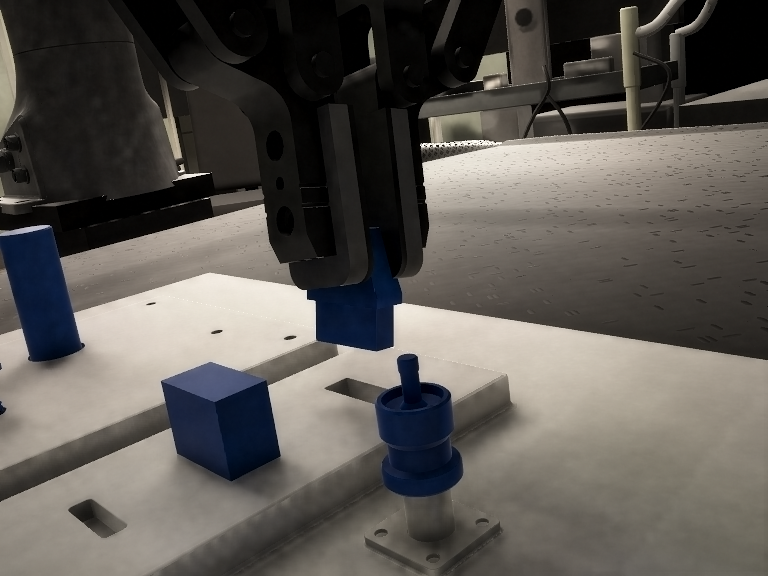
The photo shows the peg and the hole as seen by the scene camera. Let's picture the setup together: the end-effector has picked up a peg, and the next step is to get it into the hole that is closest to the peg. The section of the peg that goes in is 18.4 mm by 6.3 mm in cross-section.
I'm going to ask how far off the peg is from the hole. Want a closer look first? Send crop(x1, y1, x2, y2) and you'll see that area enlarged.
crop(310, 300, 490, 480)
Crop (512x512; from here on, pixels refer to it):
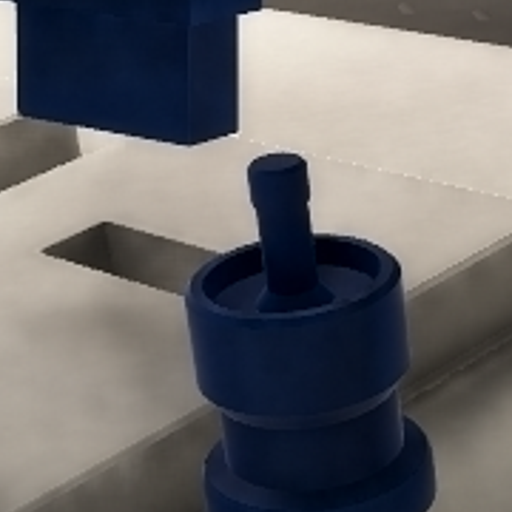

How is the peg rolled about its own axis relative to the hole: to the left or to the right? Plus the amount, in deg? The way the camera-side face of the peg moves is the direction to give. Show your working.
Across its lower end, its midline runs from x=42, y=108 to x=214, y=139
Matched to the hole, that would run from x=54, y=106 to x=202, y=142
So it's rolled about 9° to the right
=> right, 9 deg

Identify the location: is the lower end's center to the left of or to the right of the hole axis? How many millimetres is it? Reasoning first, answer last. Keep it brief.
Lower end at x=125, y=123, hole at x=146, y=257
Gap along the axis ≈ 11.6 mm
Pushed straight in, it lands at x=146, y=256
Its miss has a component of 0.5 px to the left
Scale that way ≈ 12.14 px/mm
Offset = 0.5 / 12.14 = 0.0 mm
=> 0.0 mm

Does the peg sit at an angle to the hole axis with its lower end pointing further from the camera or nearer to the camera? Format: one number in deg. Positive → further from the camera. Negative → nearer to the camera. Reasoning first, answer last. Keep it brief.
If it were straight, the peg would be seen about 72° from end-on
It's seen about 77° from end-on
Its top leans 77 - 72 = 5° further from the camera, so its lower end points nearer to the camera
=> -5
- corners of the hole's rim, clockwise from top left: x=37, y=250, x=105, y=219, x=261, y=263, x=193, y=298
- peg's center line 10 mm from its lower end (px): x=124, y=2
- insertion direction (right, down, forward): [0.13, 0.96, 0.25]
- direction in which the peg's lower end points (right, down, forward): [0.00, 0.99, 0.15]
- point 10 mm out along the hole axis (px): x=129, y=143
